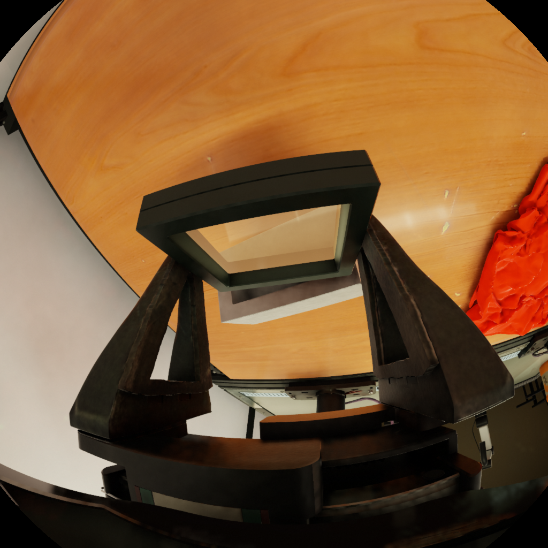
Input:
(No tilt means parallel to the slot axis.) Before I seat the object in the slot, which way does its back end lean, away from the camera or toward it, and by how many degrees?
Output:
Toward the camera, by 16 degrees.
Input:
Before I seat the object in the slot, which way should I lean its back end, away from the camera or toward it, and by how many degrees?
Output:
Away from the camera, by 16 degrees.
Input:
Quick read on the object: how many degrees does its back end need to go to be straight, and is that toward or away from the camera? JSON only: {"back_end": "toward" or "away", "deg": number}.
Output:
{"back_end": "away", "deg": 16}
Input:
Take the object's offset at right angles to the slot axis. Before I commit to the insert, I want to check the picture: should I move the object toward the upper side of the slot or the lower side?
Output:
Move it toward the lower side in the picture.
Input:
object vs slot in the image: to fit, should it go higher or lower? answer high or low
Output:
low
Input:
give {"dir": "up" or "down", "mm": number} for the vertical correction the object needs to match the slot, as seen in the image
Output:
{"dir": "down", "mm": 5.2}
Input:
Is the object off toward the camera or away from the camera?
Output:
toward the camera
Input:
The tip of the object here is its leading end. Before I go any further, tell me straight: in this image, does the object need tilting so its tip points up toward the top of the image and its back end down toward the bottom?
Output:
Yes
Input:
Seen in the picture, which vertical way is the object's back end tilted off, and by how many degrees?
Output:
Up, 14°
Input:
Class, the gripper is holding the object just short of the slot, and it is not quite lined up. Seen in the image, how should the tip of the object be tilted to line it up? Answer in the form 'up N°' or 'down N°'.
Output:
up 14°
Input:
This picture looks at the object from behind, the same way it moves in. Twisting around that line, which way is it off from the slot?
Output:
Clockwise.
